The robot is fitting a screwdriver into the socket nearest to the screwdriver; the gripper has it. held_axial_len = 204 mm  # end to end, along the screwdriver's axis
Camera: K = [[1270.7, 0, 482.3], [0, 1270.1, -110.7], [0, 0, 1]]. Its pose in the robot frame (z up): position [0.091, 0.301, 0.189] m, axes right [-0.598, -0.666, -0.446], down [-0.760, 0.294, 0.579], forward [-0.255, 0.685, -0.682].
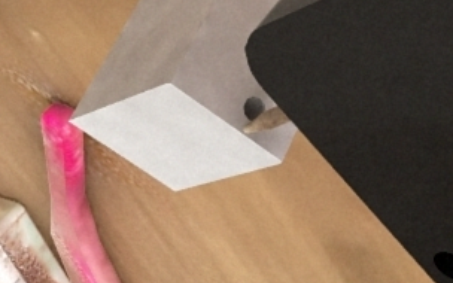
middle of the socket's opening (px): (254, 109)
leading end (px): (246, 129)
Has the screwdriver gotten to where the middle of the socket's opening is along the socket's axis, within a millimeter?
yes
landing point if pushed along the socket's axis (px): (245, 129)
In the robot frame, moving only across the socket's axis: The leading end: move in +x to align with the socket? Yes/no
yes
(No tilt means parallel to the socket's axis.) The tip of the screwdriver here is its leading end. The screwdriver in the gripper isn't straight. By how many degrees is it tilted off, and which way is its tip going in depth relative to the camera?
8°, tip toward the camera
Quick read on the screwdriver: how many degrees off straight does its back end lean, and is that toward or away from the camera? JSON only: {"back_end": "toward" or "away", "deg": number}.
{"back_end": "away", "deg": 8}
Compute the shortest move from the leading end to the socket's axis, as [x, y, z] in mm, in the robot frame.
[1.3, 0.0, -4.8]
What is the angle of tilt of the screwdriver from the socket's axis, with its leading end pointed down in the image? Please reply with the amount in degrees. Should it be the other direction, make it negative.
4
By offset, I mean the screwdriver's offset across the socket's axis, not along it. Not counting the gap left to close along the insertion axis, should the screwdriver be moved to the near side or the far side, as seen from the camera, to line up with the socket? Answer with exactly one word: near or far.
far
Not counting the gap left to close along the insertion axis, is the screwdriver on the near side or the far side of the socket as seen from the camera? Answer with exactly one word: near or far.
near
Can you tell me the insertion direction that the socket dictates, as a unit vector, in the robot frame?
[0.00, 1.00, 0.00]
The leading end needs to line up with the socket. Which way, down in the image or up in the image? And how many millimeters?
3.5 mm up
